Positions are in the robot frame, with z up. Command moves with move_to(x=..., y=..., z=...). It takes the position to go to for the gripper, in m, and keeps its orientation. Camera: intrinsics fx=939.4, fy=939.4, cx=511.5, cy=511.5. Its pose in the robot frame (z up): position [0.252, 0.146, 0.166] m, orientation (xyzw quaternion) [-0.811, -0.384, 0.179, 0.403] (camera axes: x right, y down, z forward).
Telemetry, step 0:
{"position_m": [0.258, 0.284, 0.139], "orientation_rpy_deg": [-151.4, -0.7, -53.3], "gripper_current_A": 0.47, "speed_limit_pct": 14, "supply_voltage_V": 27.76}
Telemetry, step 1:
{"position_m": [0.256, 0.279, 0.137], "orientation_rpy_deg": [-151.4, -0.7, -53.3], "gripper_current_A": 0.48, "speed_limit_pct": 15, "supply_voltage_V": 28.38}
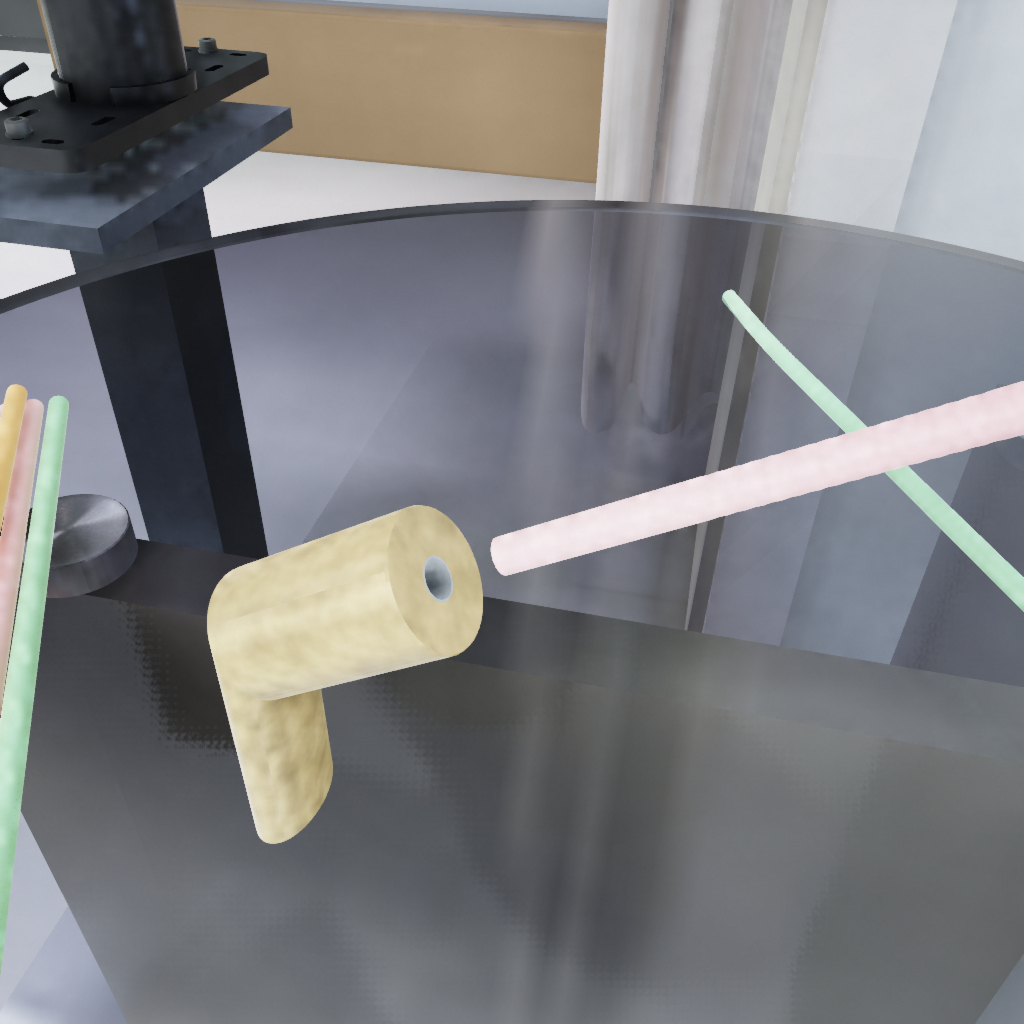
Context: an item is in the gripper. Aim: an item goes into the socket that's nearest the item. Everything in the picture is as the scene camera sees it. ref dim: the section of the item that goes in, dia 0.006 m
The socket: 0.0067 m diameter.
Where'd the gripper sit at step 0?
[0.258, 0.284, 0.139]
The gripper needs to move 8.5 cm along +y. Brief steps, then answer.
Now at [0.256, 0.279, 0.137]
Move by [0.000, 0.085, 0.000]
x: 0.256 + 0.000 = 0.256
y: 0.279 + 0.085 = 0.364
z: 0.137 + 0.000 = 0.137
=> move_to(x=0.256, y=0.364, z=0.137)
